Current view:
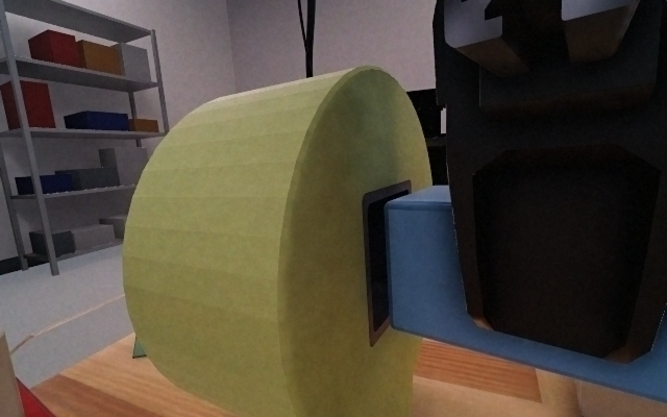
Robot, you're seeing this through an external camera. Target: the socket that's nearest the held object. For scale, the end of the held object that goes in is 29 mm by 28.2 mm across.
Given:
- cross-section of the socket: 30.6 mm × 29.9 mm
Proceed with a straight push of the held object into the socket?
No. Swing the held object's rear end 2° up in the image and 6° away from the camera, pivoting on its leading end. Shift the held object 0.12 cm down in the image and 0.38 cm away from the camera. Then guide it straight in.

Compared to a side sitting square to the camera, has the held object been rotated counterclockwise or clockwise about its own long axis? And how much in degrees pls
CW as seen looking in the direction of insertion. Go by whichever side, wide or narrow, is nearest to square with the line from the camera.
counterclockwise, 19°
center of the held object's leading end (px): [411, 249]
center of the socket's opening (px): [393, 252]
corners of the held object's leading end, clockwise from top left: [380, 201], [430, 184], [432, 284], [387, 330]
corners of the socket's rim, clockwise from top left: [366, 204], [408, 188], [412, 287], [373, 334]
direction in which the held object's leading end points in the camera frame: [-0.80, -0.04, 0.60]
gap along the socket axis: 0.59 cm
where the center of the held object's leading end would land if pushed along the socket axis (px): [388, 248]
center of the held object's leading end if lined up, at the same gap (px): [415, 254]
